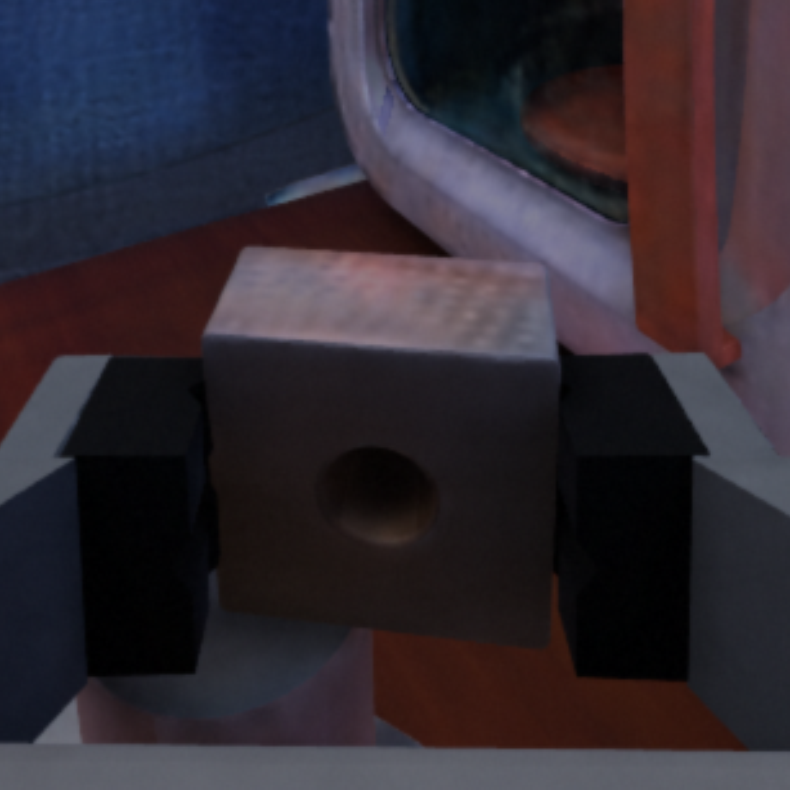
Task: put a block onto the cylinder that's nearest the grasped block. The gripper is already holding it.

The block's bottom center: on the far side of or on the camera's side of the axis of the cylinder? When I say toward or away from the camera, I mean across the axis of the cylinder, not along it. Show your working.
Bottom at [387, 564], cylinder at [220, 567]
Gap along the axis ≈ 0.7 mm
Pushed straight on, it lands at [387, 570]
Its miss has a component of 17.9 px towards the camera
Scale that way ≈ 9.01 px/mm
Offset = 17.9 / 9.01 = 2.0 mm
So: camera's side

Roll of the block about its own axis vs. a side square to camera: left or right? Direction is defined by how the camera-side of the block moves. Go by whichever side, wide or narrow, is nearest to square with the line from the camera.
left

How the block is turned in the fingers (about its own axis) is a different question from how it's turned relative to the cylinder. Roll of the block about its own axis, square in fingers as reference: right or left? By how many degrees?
left, 7°

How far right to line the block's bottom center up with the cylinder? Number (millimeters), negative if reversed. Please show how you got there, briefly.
Bottom at [387, 564], cylinder at [220, 567]
Gap along the axis ≈ 0.7 mm
Pushed straight on, it lands at [387, 570]
Its miss has a component of 166.9 px right
Scale that way ≈ 10.44 px/mm
Offset = 166.9 / 10.44 = 16.0 mm
So: -16.0
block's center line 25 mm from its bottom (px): [383, 334]
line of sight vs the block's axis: 44°
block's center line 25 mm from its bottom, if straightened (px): [382, 335]
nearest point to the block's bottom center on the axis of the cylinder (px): [220, 561]
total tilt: 1°
